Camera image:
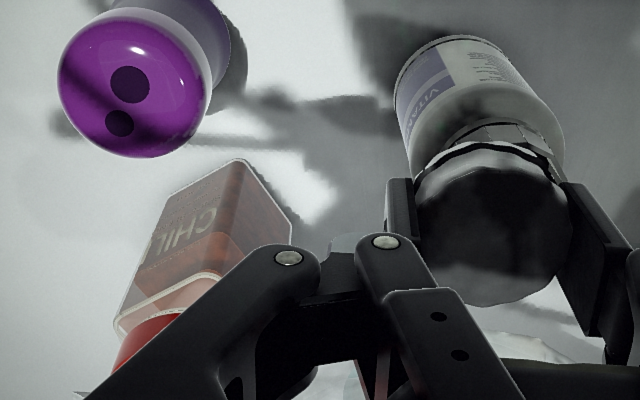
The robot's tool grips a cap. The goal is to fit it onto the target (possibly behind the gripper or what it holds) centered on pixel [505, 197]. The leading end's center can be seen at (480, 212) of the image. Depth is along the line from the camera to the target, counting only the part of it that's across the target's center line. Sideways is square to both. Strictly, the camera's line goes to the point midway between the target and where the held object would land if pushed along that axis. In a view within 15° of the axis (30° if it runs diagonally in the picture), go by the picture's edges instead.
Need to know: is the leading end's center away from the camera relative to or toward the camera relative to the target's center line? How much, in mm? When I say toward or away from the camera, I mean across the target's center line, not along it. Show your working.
Leading end at (480, 212), target at (505, 197)
Gap along the axis ≈ 12.1 mm
Pushed straight on, it lands at (471, 190)
Its miss has a component of 20.1 px toward the camera
Scale that way ≈ 3.09 px/mm
Offset = 20.1 / 3.09 = 6.5 mm
So: toward, 6.5 mm
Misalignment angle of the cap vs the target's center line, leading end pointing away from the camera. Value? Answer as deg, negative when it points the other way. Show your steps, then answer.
If it were straight, the cap would be seen about 34° from end-on
It's seen about 28° from end-on
Its back end leans 34 - 28 = 6° toward the camera, so its leading end points away from the camera
So: 6
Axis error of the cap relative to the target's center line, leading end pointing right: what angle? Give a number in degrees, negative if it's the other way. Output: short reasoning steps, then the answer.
Leading end at (480, 212)
10 mm back along its center line: (487, 231)
If it were straight, that would be at (489, 233)
The difference has a component of 0.8 px left
At about 4.19 px/mm, that's 0.8 / 4.19 = 0.2 mm
Its back end leans asin(0.2 / 10) = 1° that way, so its leading end points right
So: 1
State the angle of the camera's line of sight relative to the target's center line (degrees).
33 deg
